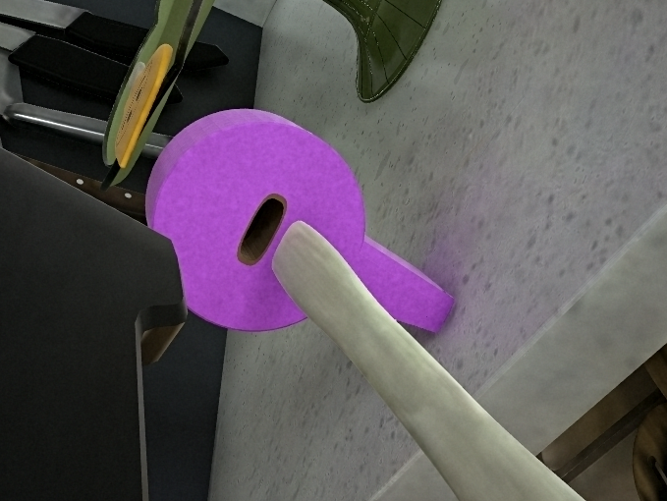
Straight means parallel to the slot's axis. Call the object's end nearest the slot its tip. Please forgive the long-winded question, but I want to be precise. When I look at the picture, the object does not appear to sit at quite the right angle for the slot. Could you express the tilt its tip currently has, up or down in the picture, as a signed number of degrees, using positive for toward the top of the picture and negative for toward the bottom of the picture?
+3°
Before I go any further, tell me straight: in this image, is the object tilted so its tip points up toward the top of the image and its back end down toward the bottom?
Yes
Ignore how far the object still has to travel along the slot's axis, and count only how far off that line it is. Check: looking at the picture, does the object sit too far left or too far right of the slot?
Too far right
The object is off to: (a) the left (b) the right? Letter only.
b
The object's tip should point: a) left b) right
b
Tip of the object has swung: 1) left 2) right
1
